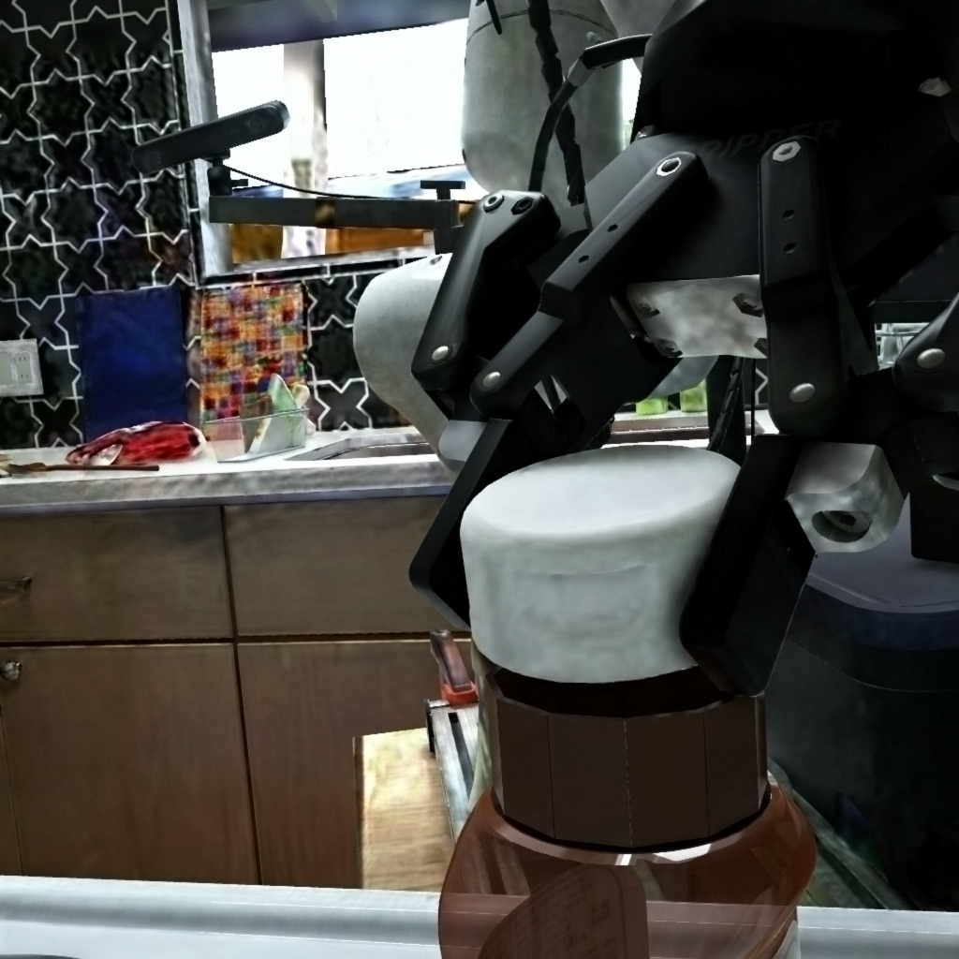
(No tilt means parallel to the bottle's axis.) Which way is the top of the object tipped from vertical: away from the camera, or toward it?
toward

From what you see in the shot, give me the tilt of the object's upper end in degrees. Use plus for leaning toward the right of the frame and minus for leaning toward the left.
-5°

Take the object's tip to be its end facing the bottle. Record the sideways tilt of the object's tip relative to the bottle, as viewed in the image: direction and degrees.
Right, 5°

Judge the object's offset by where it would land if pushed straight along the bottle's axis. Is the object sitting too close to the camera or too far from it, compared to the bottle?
Too far

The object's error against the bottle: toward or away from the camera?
Away

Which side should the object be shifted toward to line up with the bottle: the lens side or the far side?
the lens side
